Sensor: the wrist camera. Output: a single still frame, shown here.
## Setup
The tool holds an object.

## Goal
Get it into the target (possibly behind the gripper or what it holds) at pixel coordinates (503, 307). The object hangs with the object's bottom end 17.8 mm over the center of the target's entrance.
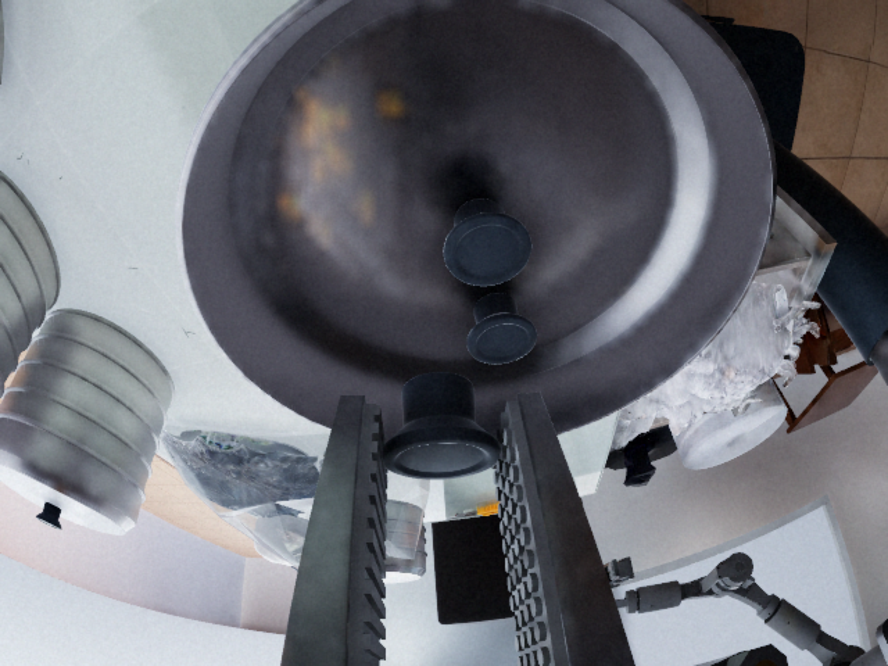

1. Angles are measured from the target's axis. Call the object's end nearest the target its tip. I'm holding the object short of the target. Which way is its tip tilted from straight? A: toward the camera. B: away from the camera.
A
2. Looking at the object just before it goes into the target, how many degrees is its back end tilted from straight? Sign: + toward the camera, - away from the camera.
-4°
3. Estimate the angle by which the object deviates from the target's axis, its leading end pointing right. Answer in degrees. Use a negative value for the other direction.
2
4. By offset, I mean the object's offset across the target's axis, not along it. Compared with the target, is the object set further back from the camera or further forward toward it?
Further back
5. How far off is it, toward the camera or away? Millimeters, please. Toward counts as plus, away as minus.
-5 mm
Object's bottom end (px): [437, 390]
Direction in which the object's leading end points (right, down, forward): [-0.05, -0.78, 0.62]
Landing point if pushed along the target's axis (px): [433, 332]
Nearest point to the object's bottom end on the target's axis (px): [517, 365]
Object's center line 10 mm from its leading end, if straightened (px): [440, 430]
